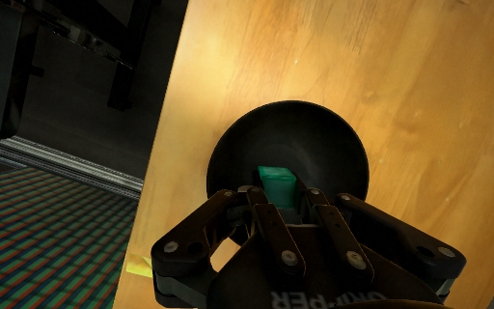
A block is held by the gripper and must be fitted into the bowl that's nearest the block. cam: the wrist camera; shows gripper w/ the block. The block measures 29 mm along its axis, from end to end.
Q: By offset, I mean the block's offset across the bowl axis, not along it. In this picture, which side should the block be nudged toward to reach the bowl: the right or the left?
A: It should be nudged toward the right.
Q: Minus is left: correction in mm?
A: 21.2 mm
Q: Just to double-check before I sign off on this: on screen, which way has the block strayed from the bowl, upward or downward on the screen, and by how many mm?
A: Upward, 9.2 mm
